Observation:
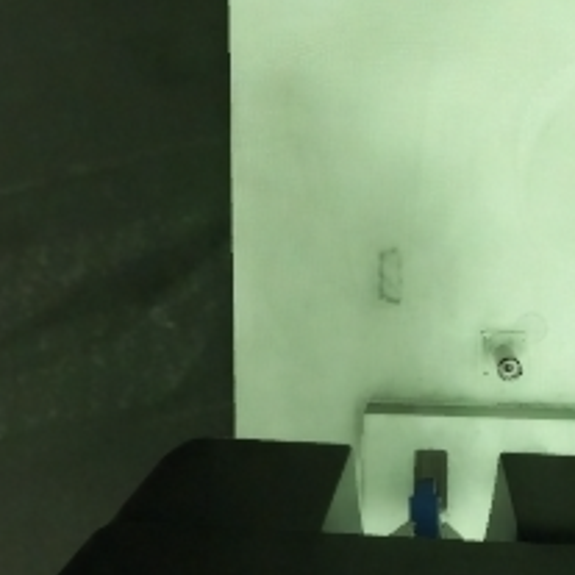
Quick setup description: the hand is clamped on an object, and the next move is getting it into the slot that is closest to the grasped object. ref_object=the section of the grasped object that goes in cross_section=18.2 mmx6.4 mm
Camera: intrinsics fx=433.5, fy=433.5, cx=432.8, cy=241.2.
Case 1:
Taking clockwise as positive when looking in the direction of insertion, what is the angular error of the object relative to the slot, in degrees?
-8°
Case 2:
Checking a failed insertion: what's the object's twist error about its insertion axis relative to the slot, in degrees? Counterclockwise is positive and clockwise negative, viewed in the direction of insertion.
8°
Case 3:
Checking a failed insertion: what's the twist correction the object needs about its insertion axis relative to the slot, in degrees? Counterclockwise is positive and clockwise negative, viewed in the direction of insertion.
-8°
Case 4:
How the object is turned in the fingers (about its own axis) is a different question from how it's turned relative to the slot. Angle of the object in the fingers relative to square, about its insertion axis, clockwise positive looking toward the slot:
-9°
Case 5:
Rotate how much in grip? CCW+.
-9°
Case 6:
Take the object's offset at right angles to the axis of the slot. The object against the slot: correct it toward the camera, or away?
toward the camera
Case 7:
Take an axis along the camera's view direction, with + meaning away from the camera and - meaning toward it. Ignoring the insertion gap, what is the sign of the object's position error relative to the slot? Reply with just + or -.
+
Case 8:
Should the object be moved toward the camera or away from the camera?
toward the camera
